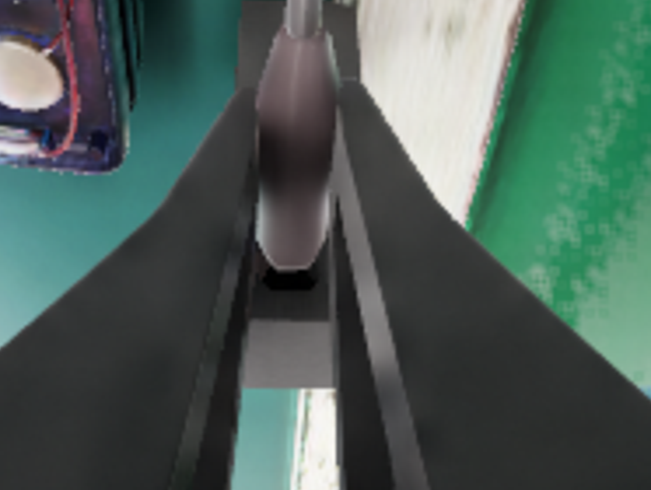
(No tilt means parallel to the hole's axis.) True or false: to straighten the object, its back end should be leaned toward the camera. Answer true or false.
false
